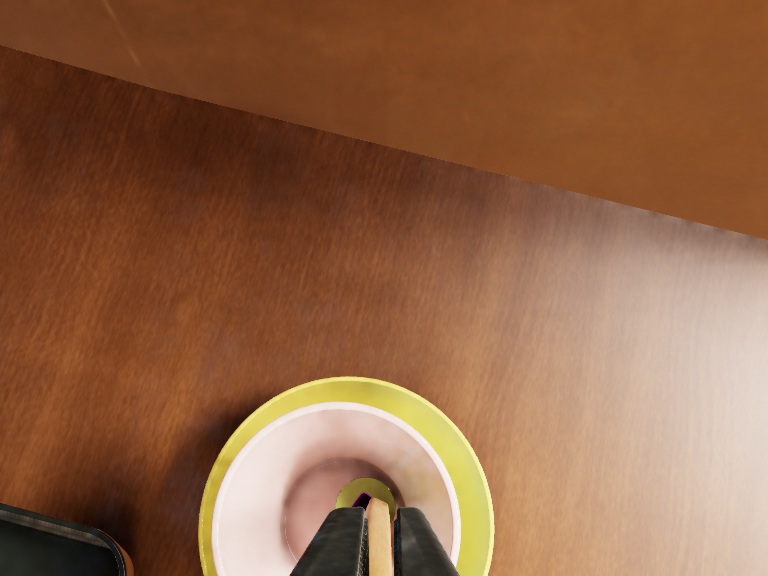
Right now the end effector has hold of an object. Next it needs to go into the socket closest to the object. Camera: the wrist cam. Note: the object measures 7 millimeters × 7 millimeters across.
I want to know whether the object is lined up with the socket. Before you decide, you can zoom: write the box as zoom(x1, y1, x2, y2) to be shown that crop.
zoom(320, 450, 420, 550)
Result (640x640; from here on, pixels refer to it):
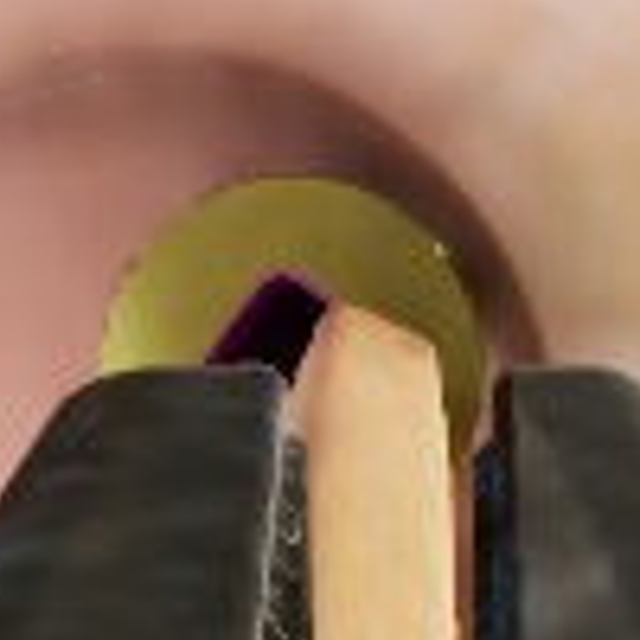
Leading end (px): [362, 377]
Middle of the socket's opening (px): [290, 372]
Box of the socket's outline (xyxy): [184, 263, 395, 482]
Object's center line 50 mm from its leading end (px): [356, 446]
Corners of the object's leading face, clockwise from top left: [330, 294], [443, 344], [394, 461], [281, 410]
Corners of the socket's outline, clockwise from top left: [276, 263], [395, 357], [304, 482], [184, 387]
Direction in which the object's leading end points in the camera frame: [0.00, 0.22, 0.98]
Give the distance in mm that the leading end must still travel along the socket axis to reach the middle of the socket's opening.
Unclear from nearly end-on: probably 0 to 12 mm. A side view would help.
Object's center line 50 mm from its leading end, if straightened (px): [362, 370]
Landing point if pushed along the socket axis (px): [362, 377]
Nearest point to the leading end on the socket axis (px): [289, 371]
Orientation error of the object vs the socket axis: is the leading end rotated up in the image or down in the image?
Up
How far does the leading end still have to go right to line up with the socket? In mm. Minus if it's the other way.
-4.1
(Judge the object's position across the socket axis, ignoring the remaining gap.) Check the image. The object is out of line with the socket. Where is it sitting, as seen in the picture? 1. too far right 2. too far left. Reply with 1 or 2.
1
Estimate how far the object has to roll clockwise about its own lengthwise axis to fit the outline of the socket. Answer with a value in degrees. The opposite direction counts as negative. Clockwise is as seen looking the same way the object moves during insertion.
14
